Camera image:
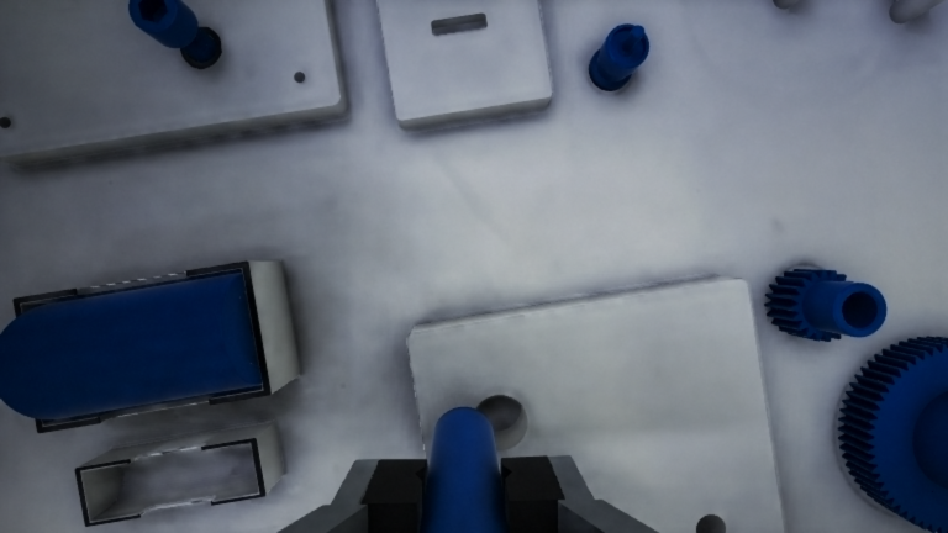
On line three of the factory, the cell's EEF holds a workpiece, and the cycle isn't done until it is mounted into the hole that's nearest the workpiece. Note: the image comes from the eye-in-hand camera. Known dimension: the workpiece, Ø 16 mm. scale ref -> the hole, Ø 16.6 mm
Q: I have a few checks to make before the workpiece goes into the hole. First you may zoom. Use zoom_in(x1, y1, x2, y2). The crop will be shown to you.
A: zoom_in(350, 303, 580, 533)
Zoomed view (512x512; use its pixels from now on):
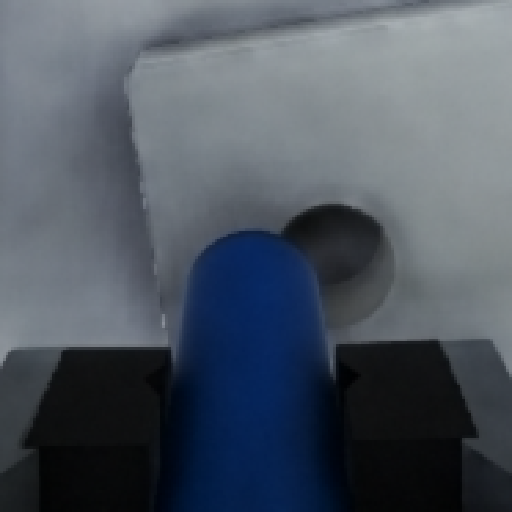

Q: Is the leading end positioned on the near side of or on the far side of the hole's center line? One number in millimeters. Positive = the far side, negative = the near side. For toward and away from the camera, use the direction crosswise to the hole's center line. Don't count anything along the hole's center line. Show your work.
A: Leading end at (252,293), hole at (332,266)
Gap along the axis ≈ 13.0 mm
Pushed straight in, it lands at (253,249)
Its miss has a component of 25.3 px to the near side
Scale that way ≈ 7.34 px/mm
Offset = 25.3 / 7.34 = 3.4 mm
=> -3.4

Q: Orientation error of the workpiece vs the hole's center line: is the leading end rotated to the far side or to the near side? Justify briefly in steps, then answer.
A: If it were straight, the workpiece would be seen about 25° from end-on
It's seen about 28° from end-on
Its back end leans 28 - 25 = 3° to the far side, so its leading end points to the near side
=> Near side

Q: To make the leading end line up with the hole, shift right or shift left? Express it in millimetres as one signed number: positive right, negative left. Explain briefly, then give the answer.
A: Leading end at (252,293), hole at (332,266)
Gap along the axis ≈ 13.0 mm
Pushed straight in, it lands at (253,249)
Its miss has a component of 77.8 px left
Scale that way ≈ 7.4 px/mm
Offset = 77.8 / 7.4 = 10.5 mm
=> 10.5

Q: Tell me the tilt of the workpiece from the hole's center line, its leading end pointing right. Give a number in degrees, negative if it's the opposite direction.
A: 0
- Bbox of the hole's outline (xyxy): [270, 205, 394, 328]
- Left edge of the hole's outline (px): (270,272)
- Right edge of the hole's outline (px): (394,260)
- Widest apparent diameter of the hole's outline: 125 px
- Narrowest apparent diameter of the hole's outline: 122 px
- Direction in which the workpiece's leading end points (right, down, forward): [-0.03, -0.08, 1.00]
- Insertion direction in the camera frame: [-0.02, -0.02, 1.00]
